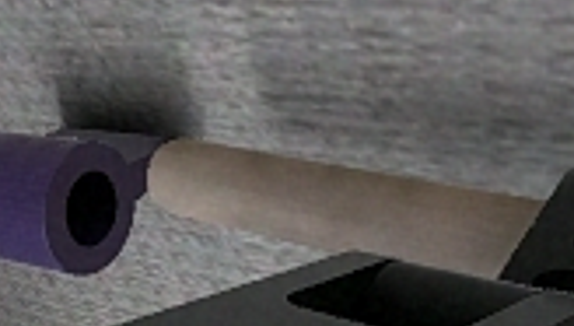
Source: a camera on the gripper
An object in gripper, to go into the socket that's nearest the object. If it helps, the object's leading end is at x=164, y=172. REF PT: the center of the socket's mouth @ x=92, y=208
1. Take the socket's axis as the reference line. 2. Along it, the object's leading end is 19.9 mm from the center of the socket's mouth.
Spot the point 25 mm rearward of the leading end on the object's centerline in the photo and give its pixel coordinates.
x=264, y=191
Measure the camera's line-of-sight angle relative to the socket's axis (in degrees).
48°
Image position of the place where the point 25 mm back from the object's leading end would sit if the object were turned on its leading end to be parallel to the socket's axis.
x=271, y=185
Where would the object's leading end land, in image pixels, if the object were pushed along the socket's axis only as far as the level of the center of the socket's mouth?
x=90, y=163
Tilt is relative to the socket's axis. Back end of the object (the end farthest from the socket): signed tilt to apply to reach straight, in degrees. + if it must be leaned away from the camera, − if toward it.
4°
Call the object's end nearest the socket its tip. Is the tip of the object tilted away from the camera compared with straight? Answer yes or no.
yes
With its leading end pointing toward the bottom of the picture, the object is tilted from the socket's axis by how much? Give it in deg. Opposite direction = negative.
-3
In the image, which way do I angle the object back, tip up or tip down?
Tip down
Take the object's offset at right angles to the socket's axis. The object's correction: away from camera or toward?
Away from the camera.
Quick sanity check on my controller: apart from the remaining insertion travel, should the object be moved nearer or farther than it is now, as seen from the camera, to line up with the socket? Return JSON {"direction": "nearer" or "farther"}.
{"direction": "farther"}
